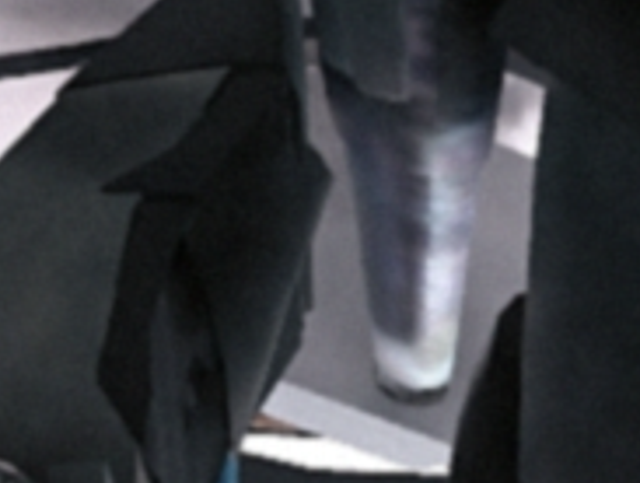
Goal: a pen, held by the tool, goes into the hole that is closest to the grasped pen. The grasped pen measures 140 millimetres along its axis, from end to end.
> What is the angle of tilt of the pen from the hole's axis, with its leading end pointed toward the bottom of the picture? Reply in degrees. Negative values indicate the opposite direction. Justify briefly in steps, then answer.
Leading end at [413, 379]
50 mm back along its center line: [411, 273]
If it were straight, that would be at [513, 327]
The difference has a component of 51.9 px toward the top of the picture
At about 9.54 px/mm, that's 51.9 / 9.54 = 5.4 mm
Its back end leans asin(5.4 / 50) = 6° that way, so its leading end points toward the bottom of the picture
Answer: 6
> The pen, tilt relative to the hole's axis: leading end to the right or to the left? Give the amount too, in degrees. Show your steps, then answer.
Leading end at [413, 379]
50 mm back along its center line: [411, 273]
If it were straight, that would be at [513, 327]
The difference has a component of 97.9 px to the left
At about 9.42 px/mm, that's 97.9 / 9.42 = 10.4 mm
Its back end leans asin(10.4 / 50) = 12° that way, so its leading end points to the right
Answer: right, 12°
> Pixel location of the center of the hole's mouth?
[410, 380]
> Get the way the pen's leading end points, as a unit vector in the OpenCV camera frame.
[0.08, 0.12, 0.99]
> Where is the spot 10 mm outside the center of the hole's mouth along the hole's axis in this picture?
[424, 372]
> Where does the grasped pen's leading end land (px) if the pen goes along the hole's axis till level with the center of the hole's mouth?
[409, 381]
